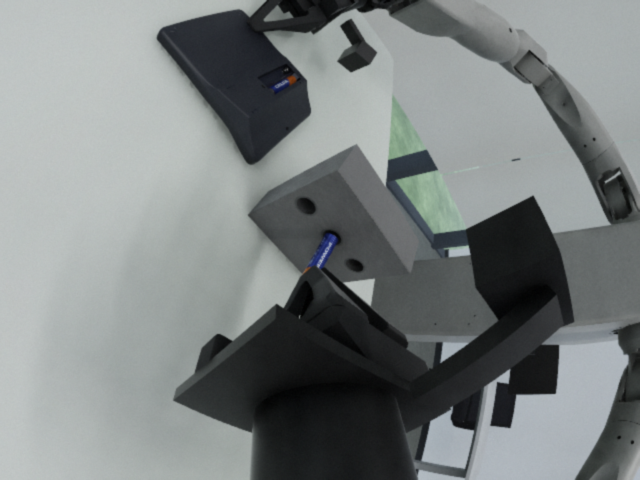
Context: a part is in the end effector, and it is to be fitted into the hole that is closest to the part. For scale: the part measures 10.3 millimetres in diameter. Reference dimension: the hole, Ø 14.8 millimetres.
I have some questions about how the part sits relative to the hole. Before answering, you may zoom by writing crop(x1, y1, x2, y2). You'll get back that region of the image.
crop(270, 180, 370, 280)
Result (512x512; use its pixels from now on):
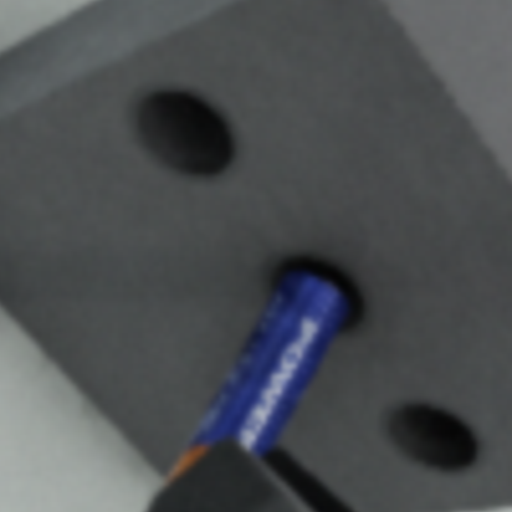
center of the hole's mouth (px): (316,295)
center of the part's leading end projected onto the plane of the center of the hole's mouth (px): (327,273)
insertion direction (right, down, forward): [0.40, -0.69, 0.60]

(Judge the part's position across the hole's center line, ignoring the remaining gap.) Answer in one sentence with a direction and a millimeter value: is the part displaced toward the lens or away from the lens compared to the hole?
It is displaced 5.5 mm toward the lens.
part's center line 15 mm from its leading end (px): (269,378)
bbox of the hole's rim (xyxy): [269, 257, 364, 331]
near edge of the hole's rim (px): (332,266)
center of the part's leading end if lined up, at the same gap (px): (308,309)
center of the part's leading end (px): (319,287)
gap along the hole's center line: 3.1 mm

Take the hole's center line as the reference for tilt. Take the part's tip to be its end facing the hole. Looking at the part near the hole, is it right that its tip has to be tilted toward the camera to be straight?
No
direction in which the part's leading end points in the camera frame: [0.47, -0.83, 0.31]
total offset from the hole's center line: 5.5 mm
